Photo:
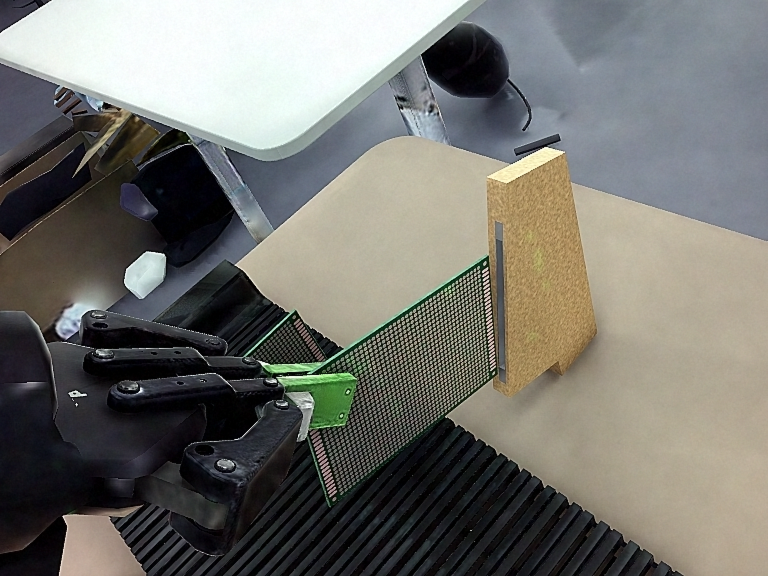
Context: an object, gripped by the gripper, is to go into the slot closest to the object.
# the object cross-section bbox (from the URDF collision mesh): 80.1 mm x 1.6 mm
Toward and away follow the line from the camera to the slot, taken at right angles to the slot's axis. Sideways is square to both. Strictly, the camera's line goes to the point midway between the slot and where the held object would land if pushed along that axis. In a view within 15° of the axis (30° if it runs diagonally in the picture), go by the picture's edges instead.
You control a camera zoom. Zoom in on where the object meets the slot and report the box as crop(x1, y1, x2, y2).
crop(200, 120, 570, 490)
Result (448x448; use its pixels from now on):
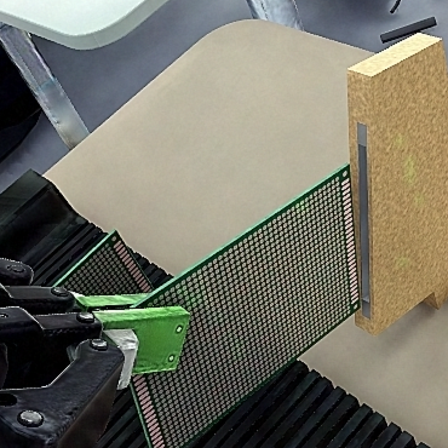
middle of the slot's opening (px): (364, 227)
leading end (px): (354, 239)
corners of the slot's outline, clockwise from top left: (358, 143), (366, 146), (369, 302), (362, 299)
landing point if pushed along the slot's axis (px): (362, 234)
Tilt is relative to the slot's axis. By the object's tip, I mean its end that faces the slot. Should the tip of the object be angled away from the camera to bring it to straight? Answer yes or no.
yes
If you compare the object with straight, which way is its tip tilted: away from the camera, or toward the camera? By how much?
Toward the camera, 3 degrees
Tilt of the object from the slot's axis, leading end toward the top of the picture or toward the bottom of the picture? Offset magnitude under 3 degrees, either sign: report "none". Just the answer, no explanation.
none
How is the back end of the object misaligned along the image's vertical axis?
Tilted down
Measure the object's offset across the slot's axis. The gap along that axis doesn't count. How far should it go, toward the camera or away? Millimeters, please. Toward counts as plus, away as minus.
+3.4 mm
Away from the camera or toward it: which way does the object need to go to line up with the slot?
toward
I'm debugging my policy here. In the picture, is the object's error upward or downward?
Downward
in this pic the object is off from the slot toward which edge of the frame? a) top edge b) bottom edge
b
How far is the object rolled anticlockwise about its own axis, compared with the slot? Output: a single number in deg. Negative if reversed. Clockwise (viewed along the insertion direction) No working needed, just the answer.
0
